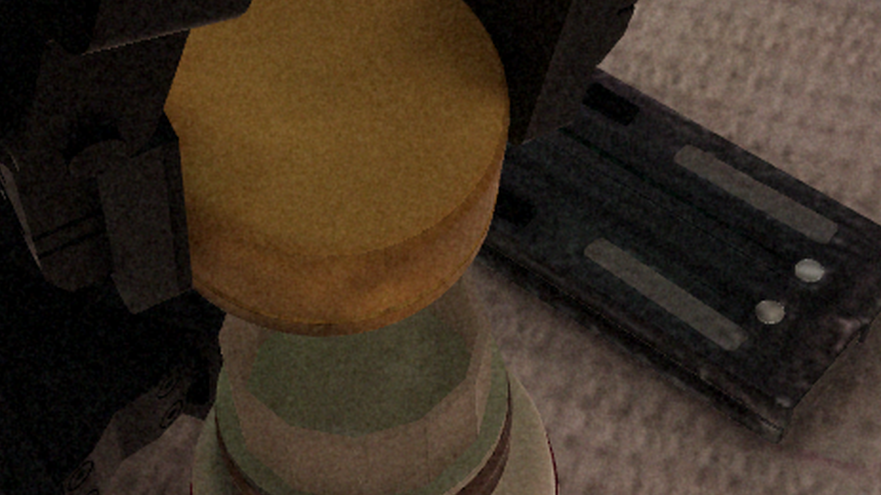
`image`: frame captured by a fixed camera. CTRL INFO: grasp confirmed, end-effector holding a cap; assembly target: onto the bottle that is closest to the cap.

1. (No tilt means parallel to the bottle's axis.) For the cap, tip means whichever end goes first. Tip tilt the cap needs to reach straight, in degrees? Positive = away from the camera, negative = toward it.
-12°

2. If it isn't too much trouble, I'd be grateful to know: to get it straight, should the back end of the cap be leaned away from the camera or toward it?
Away

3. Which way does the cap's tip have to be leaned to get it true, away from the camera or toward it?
Toward

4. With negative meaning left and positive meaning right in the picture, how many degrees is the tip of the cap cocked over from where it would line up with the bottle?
-5°

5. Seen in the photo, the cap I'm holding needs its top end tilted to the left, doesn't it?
Yes

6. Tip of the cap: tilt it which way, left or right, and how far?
5° to the right

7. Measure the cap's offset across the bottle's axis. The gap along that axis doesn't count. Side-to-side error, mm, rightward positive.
-1.8 mm

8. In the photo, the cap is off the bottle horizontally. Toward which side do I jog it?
The right side

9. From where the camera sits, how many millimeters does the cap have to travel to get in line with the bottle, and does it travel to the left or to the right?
1.8 mm, to the right

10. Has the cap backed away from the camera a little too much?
Yes
